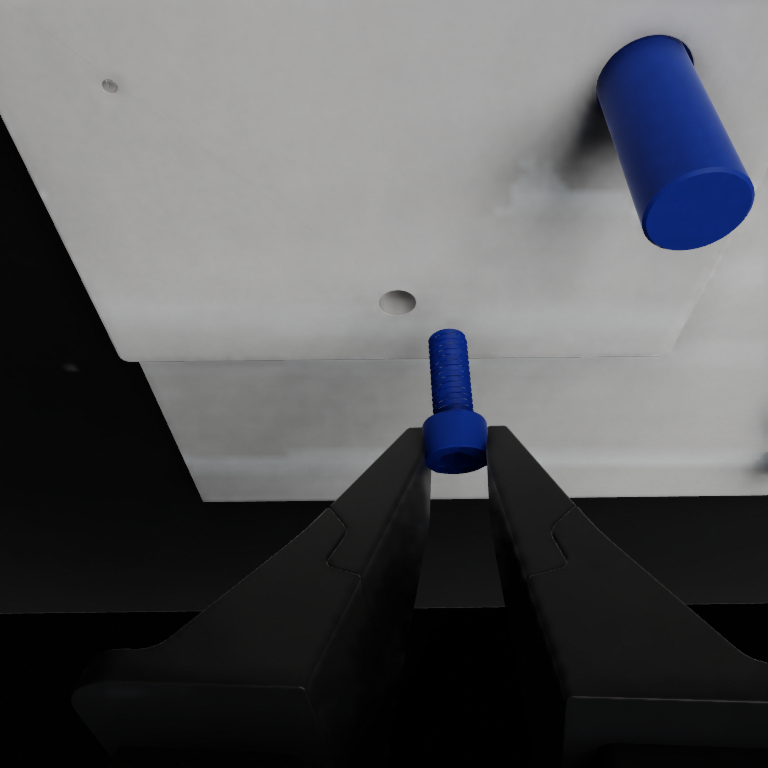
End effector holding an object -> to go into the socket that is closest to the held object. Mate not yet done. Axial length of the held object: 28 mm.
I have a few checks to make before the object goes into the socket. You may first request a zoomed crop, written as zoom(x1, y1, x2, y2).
zoom(240, 80, 630, 470)
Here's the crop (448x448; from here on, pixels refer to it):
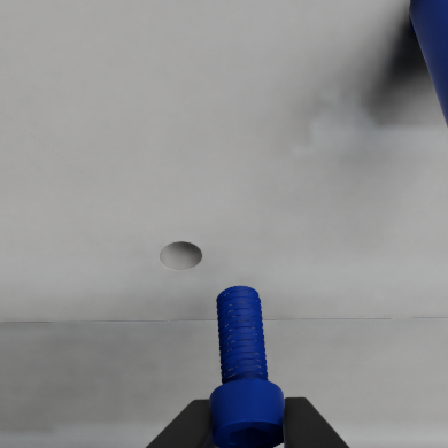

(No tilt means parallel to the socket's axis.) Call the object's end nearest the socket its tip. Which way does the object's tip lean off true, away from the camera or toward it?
Toward

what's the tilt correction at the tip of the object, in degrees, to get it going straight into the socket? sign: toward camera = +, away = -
-4°

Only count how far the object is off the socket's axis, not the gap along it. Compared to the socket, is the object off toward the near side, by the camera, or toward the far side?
Toward the near side, 13.6 mm.

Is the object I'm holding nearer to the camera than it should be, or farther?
It's nearer than it should be.
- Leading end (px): (238, 298)
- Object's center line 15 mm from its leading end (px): (243, 369)
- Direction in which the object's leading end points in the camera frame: [-0.02, -0.85, 0.52]
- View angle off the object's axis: 55°
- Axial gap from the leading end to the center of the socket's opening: 23.7 mm
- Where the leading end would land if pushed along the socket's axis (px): (230, 207)
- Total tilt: 4°
